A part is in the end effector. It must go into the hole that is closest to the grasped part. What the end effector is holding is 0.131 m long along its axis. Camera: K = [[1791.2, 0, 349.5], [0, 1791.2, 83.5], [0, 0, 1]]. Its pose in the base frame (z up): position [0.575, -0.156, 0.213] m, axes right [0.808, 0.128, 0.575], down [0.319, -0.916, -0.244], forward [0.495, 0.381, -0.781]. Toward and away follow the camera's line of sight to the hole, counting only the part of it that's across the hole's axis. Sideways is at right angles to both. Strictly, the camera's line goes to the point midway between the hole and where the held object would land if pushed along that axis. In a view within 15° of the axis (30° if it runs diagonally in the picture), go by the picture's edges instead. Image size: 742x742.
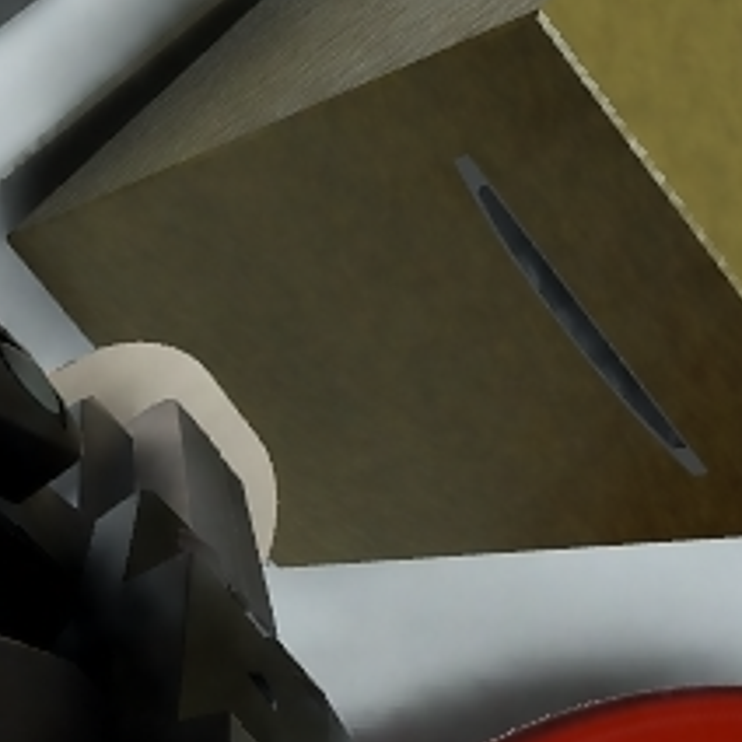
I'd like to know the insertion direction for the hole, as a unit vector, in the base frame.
[0.56, 0.83, 0.00]
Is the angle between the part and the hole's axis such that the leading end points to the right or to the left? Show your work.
Leading end at (230, 405)
10 mm back along its center line: (159, 475)
If it were straight, that would be at (166, 478)
The difference has a component of 7.2 px to the left
At about 10.6 px/mm, that's 7.2 / 10.6 = 0.7 mm
Its tail end leans asin(0.7 / 10) = 4° that way, so its leading end points to the right
Final answer: Right
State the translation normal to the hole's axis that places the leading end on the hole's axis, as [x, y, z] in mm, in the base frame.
[8.9, -6.1, 26.8]
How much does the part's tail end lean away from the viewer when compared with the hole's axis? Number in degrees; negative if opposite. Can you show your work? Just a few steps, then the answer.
If it were straight, the part would be seen about 64° from end-on
It's seen about 68° from end-on
Its tail end leans 68 - 64 = 4° away from the viewer, so its leading end points toward the viewer
Final answer: 4
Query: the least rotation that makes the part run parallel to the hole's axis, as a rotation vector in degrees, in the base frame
[-4, 3, 2]
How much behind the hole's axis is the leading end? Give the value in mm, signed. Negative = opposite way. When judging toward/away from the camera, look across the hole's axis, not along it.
20.6
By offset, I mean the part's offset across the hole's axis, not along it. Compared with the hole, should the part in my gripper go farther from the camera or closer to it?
It should go closer to the camera.
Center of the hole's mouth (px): (575, 321)
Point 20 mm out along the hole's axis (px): (463, 471)
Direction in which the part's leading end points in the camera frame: [0.63, -0.57, 0.53]
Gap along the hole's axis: 19.3 mm
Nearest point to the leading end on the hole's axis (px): (467, 466)
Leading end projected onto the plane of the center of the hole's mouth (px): (342, 278)
